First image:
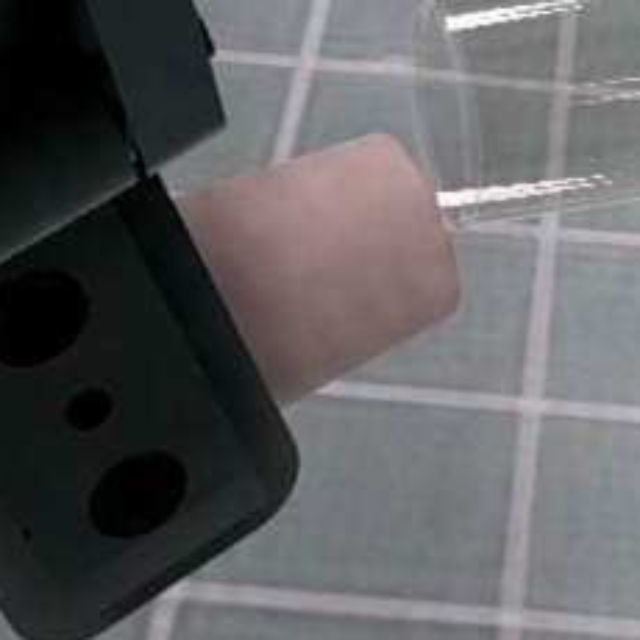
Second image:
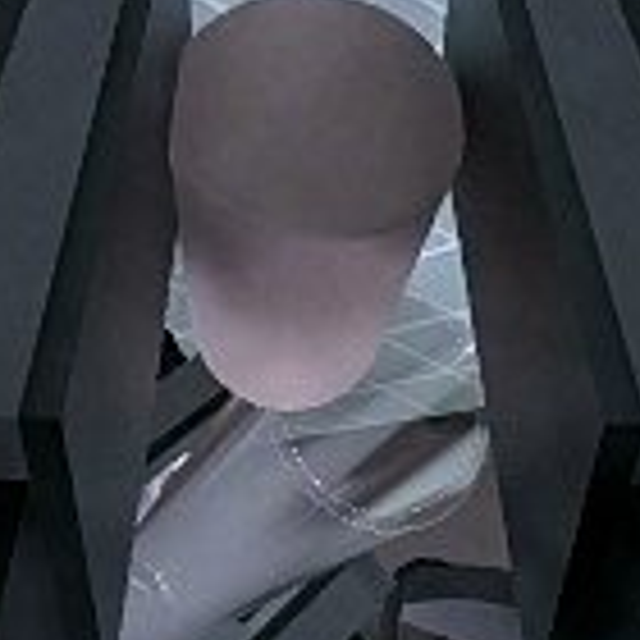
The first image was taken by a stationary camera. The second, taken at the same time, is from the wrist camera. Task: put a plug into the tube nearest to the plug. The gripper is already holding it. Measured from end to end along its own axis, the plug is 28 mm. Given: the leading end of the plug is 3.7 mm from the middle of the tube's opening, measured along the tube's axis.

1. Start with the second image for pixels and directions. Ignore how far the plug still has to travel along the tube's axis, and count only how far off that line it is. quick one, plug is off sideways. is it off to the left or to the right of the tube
to the left
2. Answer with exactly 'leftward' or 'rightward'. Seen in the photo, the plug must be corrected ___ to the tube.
rightward
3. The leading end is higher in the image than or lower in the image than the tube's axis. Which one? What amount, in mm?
4 mm higher
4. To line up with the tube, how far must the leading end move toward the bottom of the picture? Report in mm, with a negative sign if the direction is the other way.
4
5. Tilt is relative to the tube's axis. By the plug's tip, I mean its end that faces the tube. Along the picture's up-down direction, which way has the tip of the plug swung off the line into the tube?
Downward
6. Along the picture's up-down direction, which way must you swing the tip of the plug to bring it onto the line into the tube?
Upward
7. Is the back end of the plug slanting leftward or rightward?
It slants leftward.
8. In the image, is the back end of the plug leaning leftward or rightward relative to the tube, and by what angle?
Leftward, 8.4°
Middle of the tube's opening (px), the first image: (435, 115)
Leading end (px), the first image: (420, 221)
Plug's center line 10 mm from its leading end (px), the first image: (302, 271)
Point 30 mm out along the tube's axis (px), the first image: (58, 170)
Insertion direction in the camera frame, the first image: [0.94, -0.12, 0.31]
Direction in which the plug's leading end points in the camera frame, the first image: [0.87, -0.35, 0.35]
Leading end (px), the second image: (287, 313)
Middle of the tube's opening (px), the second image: (382, 390)
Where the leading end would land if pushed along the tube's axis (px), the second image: (277, 326)
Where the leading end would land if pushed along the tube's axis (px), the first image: (465, 213)
